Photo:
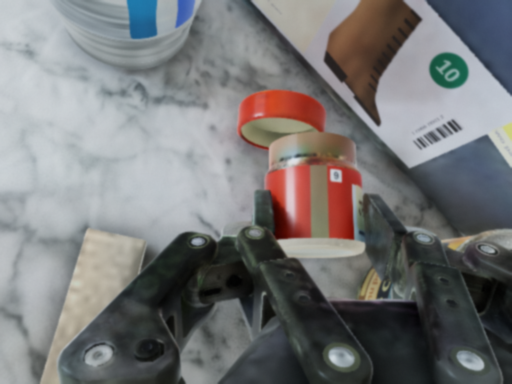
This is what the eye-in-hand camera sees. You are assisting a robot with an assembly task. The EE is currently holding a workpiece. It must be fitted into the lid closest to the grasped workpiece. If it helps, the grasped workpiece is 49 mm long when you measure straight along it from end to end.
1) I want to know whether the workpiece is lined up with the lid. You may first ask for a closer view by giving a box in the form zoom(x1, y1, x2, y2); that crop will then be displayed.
zoom(250, 80, 480, 310)
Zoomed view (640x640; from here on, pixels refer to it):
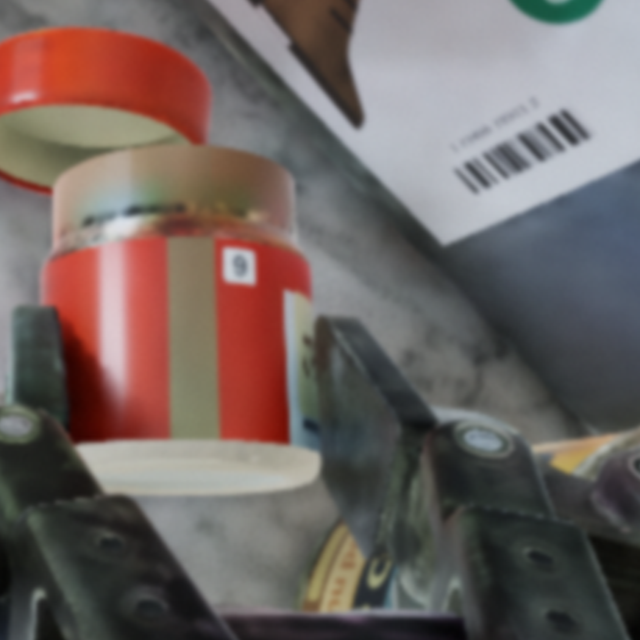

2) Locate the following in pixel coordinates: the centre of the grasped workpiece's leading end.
(171, 192)

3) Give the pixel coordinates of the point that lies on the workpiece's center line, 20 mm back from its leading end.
(173, 305)

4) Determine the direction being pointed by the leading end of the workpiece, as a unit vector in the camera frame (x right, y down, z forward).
[0.02, -0.97, 0.25]

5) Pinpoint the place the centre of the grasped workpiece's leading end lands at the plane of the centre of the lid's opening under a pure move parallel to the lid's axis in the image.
(174, 147)

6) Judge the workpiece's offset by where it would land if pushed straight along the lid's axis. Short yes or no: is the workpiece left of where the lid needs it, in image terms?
No

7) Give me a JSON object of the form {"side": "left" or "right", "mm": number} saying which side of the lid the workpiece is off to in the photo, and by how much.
{"side": "right", "mm": 16}

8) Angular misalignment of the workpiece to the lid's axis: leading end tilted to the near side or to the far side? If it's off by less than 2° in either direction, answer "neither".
neither

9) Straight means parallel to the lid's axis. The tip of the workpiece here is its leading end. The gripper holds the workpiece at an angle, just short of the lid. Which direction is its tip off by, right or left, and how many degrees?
Left, 4 degrees

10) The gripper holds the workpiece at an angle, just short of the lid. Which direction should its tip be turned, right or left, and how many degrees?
Right, 4 degrees

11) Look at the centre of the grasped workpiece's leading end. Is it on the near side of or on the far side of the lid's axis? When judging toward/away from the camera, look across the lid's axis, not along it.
near side

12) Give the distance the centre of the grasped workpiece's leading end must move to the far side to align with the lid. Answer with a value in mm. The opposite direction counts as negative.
6
